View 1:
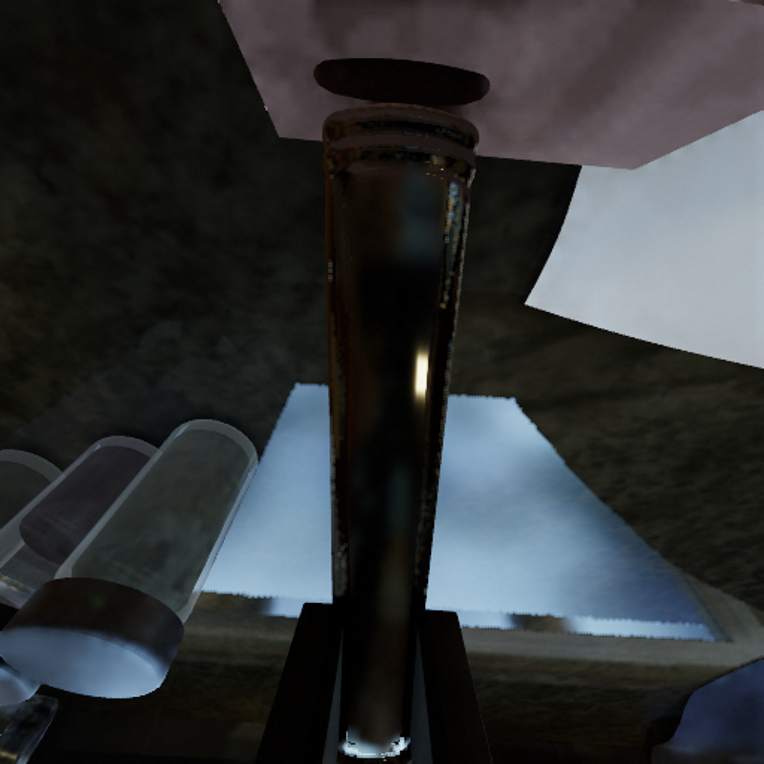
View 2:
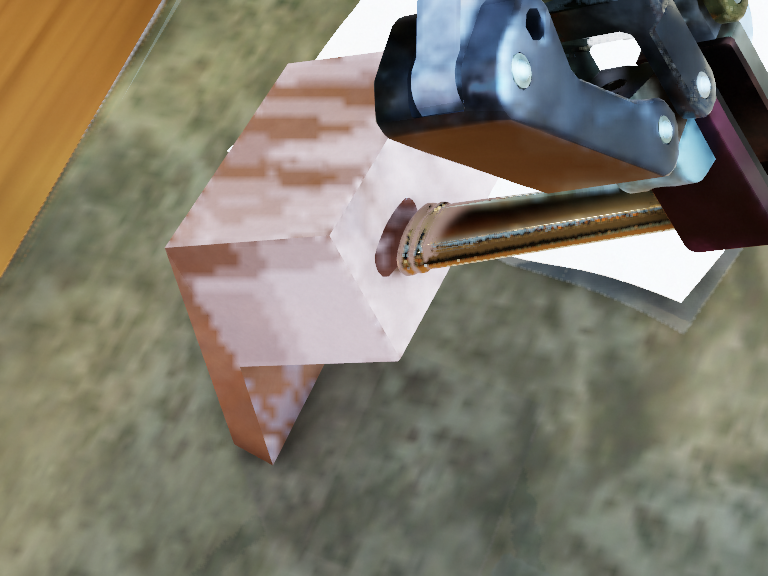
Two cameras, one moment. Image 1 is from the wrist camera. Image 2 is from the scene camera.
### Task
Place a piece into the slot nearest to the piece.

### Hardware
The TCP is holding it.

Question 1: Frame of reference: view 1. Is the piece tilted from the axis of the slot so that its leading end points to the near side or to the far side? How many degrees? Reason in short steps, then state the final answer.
If it were straight, the piece would be seen about 66° from end-on
It's seen about 62° from end-on
Its back end leans 66 - 62 = 4° to the near side, so its leading end points to the far side
Answer: 4° to the far side

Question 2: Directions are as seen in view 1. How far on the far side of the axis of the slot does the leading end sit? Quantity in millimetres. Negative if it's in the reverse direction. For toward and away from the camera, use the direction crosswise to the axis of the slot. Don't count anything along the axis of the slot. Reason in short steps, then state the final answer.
View 1: leading end at (401, 114), slot at (402, 84)
View 2: leading end at (410, 240), slot at (396, 237)
Let g be the gap along the axis, d the offset away from view 1's camera, and s the offset to the right in view 1
s ≈ 0.2 mm
In view 1 it looks 3.2 mm out along the axis: 0.89 g + 0.45 d = 3.2
In view 2 it looks 1.1 mm across the axis (down is positive): 0.7 d - 0.71 s = 1.1
Solving: g = 2.7 mm, d = 1.8 mm
Answer: 1.8

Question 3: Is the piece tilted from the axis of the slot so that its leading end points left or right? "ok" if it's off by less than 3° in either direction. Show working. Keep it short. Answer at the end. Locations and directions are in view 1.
Leading end at (401, 114)
50 mm back along its center line: (386, 468)
If it were straight, that would be at (382, 458)
The difference has a component of 4.4 px right
At about 6.28 px/mm, that's 4.4 / 6.28 = 0.7 mm
Its back end leans asin(0.7 / 50) = 1° that way, so its leading end points left
Answer: ok
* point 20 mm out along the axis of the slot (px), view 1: (393, 247)
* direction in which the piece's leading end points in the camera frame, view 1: [0.04, -0.99, -0.14]
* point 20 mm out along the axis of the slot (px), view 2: (471, 231)
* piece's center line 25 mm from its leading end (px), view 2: (500, 227)
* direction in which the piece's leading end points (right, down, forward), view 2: [-0.79, 0.11, 0.60]
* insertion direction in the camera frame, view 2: [-0.82, 0.05, 0.56]
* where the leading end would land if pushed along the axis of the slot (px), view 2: (400, 241)
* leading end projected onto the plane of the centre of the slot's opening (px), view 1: (403, 91)

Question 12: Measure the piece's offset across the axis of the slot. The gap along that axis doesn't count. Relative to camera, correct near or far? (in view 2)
Near
